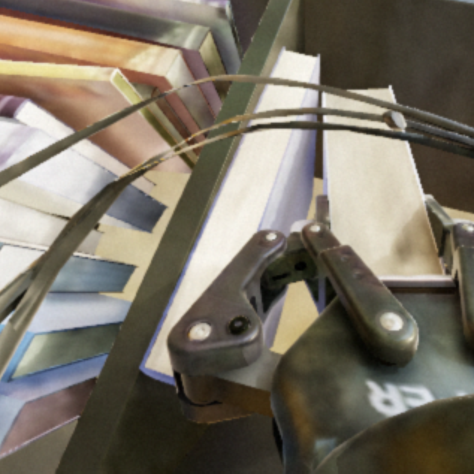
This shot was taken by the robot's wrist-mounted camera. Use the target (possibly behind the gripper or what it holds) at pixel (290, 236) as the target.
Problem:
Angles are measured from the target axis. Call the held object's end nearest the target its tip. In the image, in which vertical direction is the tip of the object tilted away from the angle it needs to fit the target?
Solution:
Down
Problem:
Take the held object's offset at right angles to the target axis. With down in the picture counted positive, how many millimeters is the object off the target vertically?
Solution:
21.0 mm
